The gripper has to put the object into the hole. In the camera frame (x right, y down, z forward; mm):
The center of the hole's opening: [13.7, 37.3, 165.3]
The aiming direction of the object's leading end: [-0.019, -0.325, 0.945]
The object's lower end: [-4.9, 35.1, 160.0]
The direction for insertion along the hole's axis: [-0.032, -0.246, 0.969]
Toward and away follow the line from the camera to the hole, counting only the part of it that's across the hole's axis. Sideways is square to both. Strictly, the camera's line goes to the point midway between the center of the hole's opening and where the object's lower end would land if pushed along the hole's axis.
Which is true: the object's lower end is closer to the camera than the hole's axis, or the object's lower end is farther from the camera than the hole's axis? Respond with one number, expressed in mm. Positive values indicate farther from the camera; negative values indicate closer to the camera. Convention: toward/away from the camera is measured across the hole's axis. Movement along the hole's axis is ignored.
-6
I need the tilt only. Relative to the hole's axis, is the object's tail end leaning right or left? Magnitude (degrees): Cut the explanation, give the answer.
left, 1°
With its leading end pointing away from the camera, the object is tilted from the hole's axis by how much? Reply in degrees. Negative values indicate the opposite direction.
-5
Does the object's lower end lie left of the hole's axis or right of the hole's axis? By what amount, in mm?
left, 18 mm
